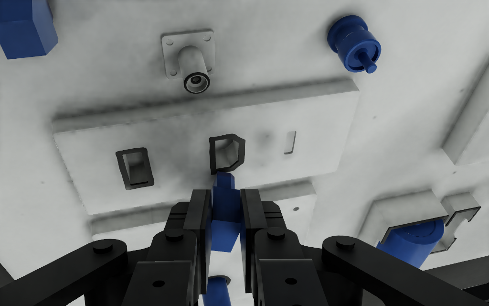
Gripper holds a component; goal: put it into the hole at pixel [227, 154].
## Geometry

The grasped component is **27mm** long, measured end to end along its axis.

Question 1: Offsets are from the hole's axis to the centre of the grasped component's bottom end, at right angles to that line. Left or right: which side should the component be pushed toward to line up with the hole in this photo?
right

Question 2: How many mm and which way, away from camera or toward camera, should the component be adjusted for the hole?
15 mm toward the camera.

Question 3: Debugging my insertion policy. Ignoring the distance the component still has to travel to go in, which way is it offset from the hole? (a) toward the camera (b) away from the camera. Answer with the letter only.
b

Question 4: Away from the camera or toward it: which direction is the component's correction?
Toward the camera.

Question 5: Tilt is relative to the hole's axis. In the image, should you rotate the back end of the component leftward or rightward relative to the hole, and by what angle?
Rightward, 11°

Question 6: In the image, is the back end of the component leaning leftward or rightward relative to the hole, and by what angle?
Leftward, 11°

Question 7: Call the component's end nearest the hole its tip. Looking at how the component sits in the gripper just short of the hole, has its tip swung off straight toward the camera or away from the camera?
Its tip has swung 4° away from the camera.

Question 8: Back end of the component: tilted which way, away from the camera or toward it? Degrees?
Toward the camera, 4°

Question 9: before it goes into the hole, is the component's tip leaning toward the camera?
no
